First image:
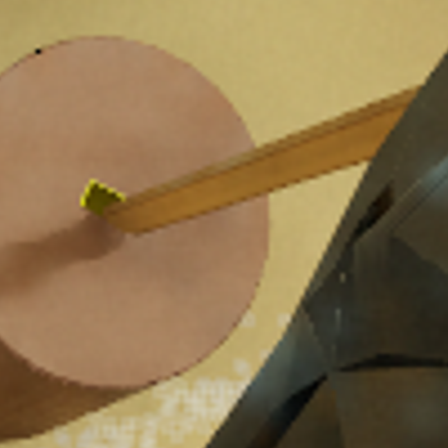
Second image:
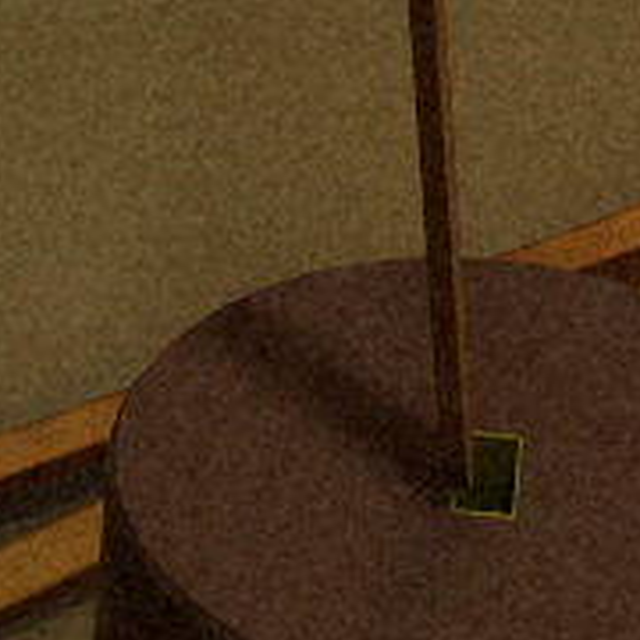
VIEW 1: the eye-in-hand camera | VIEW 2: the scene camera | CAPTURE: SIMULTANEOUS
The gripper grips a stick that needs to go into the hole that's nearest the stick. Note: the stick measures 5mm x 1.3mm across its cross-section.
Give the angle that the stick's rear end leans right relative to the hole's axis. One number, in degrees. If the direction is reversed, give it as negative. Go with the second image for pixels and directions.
-8

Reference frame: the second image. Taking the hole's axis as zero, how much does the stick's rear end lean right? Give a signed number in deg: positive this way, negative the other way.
-8

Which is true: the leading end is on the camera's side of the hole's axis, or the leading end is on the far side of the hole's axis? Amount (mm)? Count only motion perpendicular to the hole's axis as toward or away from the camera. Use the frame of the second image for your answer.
Camera's side, 1 mm

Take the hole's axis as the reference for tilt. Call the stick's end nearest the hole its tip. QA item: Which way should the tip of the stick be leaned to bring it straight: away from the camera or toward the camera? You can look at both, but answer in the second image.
The tip should be leaned 2° away from the camera.

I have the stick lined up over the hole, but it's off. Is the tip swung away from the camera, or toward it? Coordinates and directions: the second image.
Toward the camera.

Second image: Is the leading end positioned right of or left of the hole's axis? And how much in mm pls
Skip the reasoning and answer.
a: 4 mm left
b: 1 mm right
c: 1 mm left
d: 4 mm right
c

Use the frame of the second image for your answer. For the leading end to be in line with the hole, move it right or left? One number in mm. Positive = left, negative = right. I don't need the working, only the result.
-1

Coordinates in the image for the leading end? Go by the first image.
(118, 222)

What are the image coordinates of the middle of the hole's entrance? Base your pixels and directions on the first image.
(112, 206)

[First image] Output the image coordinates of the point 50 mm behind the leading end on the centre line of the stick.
(237, 179)

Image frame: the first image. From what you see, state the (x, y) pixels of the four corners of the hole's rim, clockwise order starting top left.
(92, 181), (142, 207), (132, 231), (82, 206)

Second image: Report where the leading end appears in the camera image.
(460, 481)

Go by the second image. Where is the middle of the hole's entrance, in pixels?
(487, 473)

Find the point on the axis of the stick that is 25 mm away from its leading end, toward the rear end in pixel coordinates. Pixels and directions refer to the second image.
(432, 82)

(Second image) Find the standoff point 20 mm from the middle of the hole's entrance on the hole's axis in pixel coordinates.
(520, 168)

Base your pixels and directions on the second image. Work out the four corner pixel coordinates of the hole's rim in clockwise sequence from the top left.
(462, 433), (519, 439), (512, 515), (454, 508)

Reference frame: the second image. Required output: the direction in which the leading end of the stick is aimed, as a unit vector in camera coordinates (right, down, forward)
[0.06, 0.85, 0.52]

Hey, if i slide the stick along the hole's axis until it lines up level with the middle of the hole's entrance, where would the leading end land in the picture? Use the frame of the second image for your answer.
(459, 485)

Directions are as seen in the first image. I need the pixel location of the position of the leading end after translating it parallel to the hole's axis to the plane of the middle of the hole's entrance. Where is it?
(117, 222)

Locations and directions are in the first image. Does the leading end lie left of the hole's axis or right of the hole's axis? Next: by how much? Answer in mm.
Right, 1 mm
